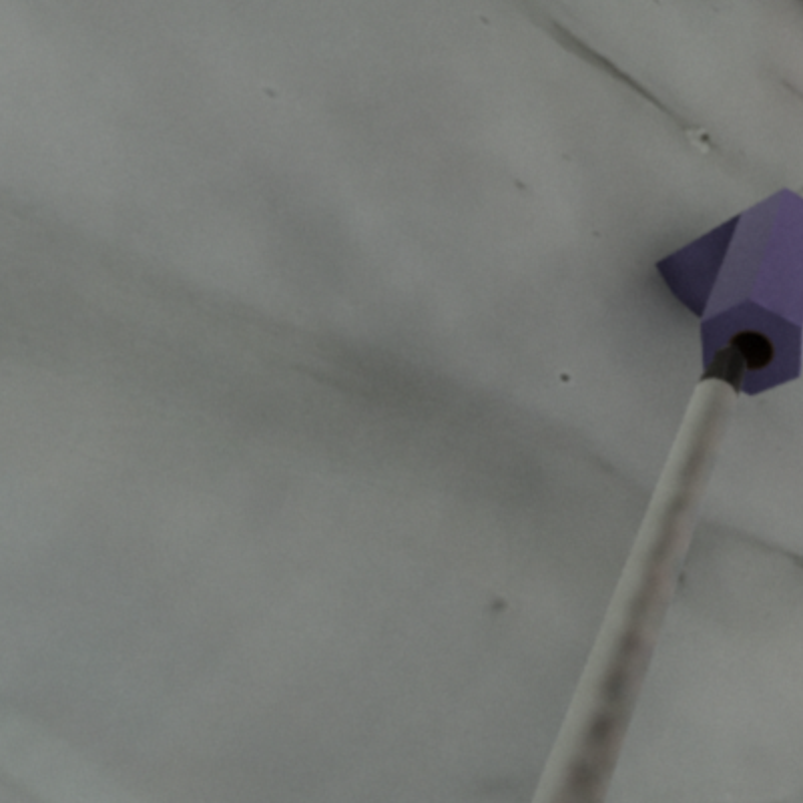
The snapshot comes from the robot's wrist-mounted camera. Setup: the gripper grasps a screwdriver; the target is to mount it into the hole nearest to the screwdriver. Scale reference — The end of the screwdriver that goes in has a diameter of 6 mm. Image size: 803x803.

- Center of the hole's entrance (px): [750, 350]
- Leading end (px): [733, 346]
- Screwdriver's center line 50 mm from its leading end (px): [634, 619]
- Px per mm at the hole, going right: 6.5
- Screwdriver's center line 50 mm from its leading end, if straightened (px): [645, 625]
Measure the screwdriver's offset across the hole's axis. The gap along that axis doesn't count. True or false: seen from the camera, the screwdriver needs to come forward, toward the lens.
False
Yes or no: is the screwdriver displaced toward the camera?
Yes
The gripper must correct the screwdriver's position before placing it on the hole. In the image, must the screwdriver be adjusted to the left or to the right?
To the right
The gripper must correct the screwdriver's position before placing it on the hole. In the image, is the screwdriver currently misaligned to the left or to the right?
To the left
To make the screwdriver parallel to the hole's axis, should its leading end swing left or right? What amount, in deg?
Left, 1°
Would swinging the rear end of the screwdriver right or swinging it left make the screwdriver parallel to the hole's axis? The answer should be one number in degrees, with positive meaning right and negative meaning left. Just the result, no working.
1
